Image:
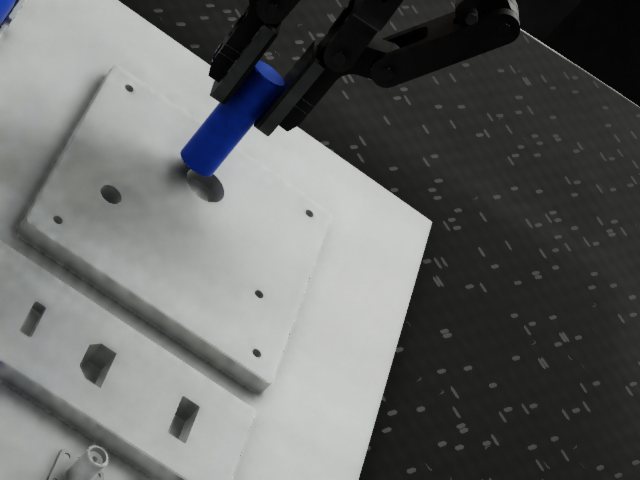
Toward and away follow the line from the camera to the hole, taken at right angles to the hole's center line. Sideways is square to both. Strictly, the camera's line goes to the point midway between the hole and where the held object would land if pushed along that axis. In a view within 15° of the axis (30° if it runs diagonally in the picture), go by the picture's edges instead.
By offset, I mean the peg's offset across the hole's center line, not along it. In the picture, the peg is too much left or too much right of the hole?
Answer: Too much left

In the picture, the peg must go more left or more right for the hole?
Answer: More right

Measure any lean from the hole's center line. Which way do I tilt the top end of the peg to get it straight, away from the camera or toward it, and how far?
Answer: Toward the camera, 15 degrees
